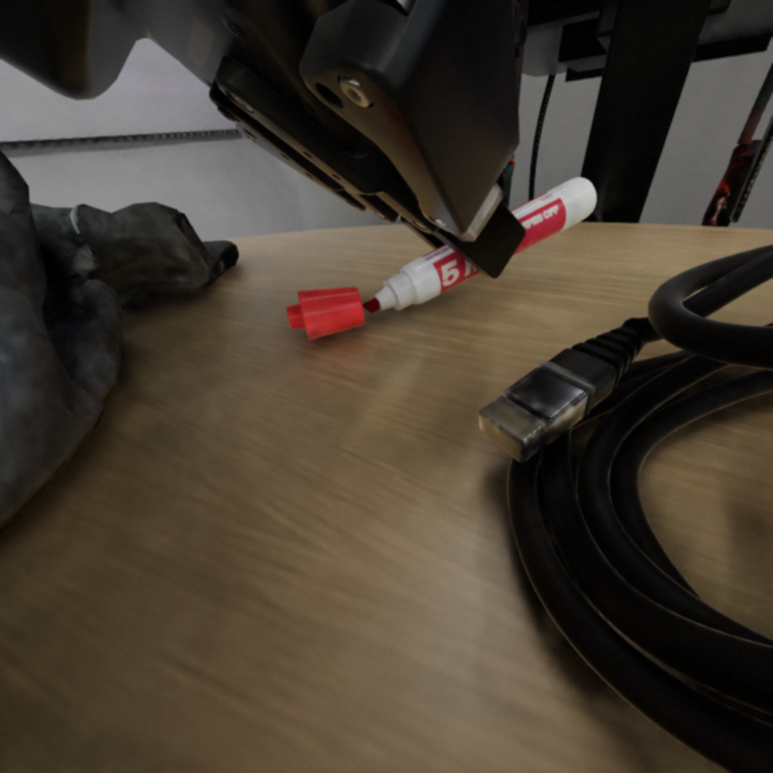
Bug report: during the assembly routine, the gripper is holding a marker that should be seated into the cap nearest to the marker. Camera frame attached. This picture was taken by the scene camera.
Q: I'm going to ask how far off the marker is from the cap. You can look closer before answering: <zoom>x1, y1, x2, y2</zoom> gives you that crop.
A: <zoom>330, 240, 440, 350</zoom>
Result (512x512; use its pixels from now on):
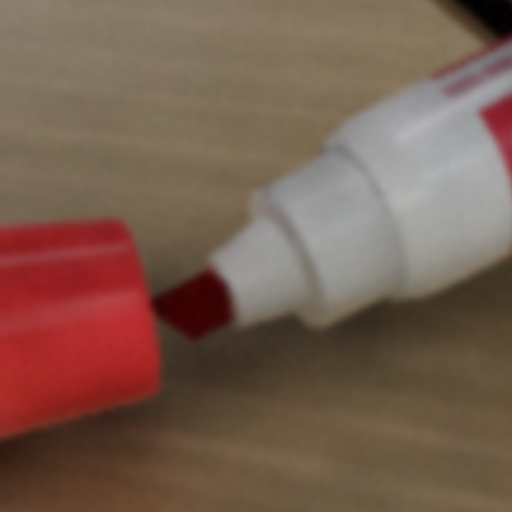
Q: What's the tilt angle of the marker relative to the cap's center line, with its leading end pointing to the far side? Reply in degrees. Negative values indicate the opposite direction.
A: -3
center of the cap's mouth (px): (136, 308)
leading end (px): (154, 321)
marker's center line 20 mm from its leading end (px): (354, 218)
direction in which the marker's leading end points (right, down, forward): [-0.85, 0.49, -0.17]
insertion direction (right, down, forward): [-0.95, 0.23, -0.19]
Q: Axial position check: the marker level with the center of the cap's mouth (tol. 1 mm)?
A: yes
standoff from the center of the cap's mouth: 0.8 mm
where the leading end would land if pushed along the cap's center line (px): (145, 322)
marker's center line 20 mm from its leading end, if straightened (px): (377, 278)
